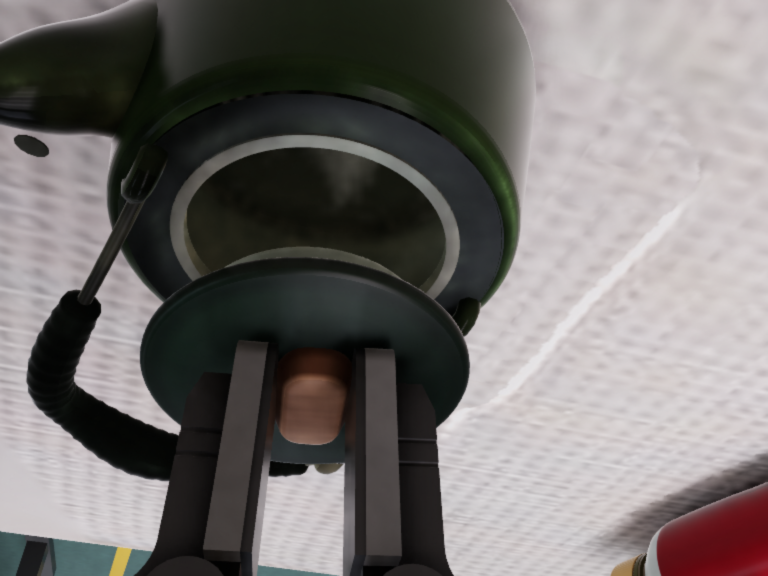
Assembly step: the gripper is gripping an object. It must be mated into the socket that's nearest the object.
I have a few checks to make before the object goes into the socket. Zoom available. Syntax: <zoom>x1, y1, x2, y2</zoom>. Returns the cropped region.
<zoom>140, 0, 570, 430</zoom>
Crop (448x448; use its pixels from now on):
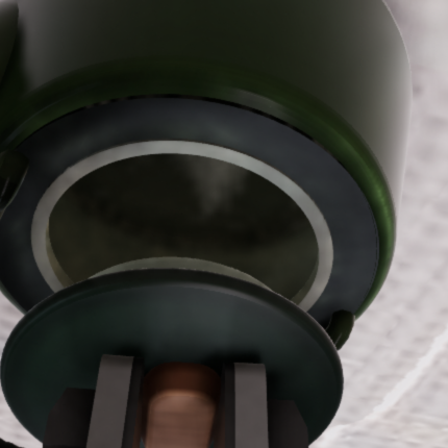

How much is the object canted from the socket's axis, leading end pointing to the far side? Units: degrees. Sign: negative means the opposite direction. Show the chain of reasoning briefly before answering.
If it were straight, the object would be seen about 53° from end-on
It's seen about 50° from end-on
Its rear end leans 53 - 50 = 3° to the near side, so its leading end points to the far side
Answer: 3

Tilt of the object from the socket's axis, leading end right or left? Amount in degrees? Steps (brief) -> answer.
Leading end at (177, 342)
20 mm back along its center line: (171, 429)
If it were straight, that would be at (167, 433)
The difference has a component of 3.6 px right
At about 5.72 px/mm, that's 3.6 / 5.72 = 0.6 mm
Its rear end leans asin(0.6 / 20) = 2° that way, so its leading end points left
Answer: Left, 2 degrees

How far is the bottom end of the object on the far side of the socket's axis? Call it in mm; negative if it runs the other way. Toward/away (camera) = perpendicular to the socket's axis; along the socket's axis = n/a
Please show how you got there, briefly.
Leading end at (177, 342), socket at (182, 261)
Gap along the axis ≈ 15.1 mm
Pushed straight in, it lands at (183, 283)
Its miss has a component of 22.0 px to the far side
Scale that way ≈ 3.3 px/mm
Offset = 22.0 / 3.3 = 6.7 mm
Answer: 6.7
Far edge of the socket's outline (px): (174, 342)
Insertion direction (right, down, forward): [0.02, -0.76, 0.64]
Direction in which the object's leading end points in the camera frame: [-0.02, -0.73, 0.68]
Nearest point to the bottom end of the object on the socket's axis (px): (176, 320)
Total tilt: 4 degrees
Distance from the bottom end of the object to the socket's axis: 6.7 mm
